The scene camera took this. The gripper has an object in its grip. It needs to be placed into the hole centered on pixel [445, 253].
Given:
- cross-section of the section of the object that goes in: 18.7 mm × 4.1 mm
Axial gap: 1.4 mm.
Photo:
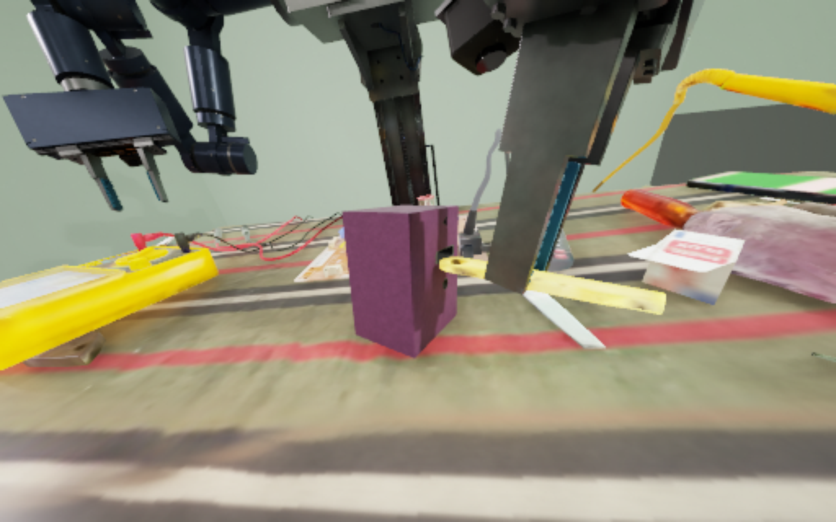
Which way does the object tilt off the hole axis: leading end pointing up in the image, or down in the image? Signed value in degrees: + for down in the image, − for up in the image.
-2
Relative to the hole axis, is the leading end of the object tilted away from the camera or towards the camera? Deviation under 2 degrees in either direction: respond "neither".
away
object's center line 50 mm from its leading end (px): (538, 280)
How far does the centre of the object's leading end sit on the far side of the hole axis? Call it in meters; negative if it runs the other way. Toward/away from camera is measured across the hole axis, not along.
-0.0061
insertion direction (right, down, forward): [-0.84, -0.13, 0.52]
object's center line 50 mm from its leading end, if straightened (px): (541, 275)
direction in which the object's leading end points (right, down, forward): [-0.77, -0.16, 0.62]
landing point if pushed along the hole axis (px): (439, 261)
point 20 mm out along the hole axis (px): (479, 257)
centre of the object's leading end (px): (442, 261)
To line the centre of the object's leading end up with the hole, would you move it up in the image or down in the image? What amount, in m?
up, 0.0048 m
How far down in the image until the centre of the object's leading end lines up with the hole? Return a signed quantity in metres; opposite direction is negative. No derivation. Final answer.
-0.0048
